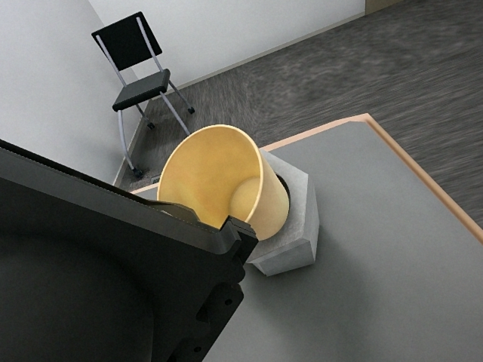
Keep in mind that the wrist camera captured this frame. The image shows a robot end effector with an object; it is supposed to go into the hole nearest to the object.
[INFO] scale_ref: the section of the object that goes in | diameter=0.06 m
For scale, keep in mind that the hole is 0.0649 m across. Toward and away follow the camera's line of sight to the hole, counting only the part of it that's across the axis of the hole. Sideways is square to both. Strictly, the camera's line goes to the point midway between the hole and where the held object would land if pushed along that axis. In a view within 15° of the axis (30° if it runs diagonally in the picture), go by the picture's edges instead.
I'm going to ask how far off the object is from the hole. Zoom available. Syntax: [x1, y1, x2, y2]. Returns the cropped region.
[200, 150, 340, 290]
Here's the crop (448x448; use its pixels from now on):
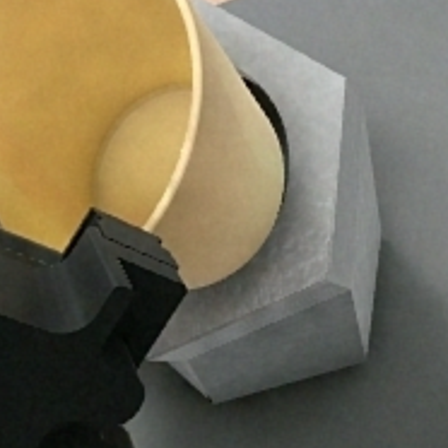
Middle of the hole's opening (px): [174, 166]
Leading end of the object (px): [183, 181]
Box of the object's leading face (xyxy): [93, 80, 285, 289]
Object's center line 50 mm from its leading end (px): [86, 138]
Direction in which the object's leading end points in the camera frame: [0.47, 0.28, 0.84]
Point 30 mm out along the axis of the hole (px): [124, 140]
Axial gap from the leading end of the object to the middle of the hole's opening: 1.6 mm
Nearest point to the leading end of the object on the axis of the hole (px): [171, 164]
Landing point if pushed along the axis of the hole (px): [185, 182]

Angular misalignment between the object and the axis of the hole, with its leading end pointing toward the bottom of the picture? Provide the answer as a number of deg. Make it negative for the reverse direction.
-1

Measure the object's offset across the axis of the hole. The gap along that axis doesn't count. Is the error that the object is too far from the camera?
No

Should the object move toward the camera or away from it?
away

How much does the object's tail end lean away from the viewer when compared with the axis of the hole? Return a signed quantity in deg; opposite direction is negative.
1
